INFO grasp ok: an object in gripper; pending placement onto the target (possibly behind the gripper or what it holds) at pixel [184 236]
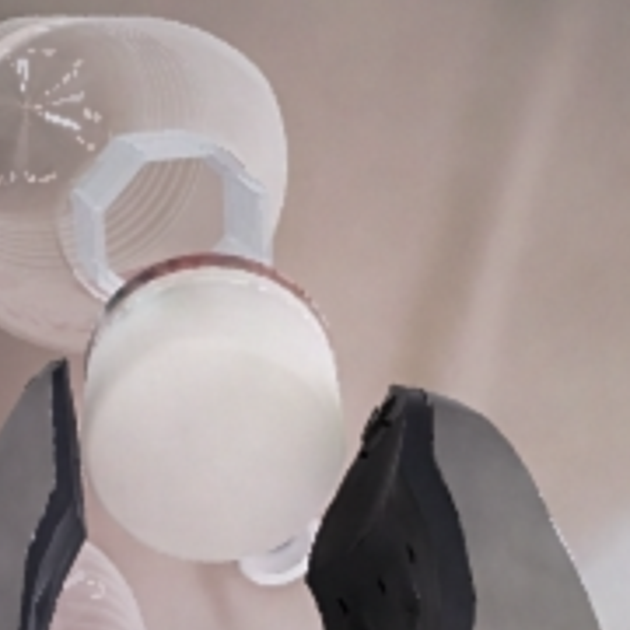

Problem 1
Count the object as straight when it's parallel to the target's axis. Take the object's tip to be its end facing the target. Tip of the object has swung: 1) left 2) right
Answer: 2
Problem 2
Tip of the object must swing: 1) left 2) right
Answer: 1
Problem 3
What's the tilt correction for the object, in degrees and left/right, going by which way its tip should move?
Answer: 15° left
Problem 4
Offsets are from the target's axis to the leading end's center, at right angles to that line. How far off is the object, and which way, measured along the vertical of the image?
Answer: 16 mm toward the bottom
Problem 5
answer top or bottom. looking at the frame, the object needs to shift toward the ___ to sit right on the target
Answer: top
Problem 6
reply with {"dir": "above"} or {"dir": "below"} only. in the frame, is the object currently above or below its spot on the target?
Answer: {"dir": "below"}
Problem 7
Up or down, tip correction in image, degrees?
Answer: Down 8°
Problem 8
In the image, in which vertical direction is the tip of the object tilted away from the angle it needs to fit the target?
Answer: Up
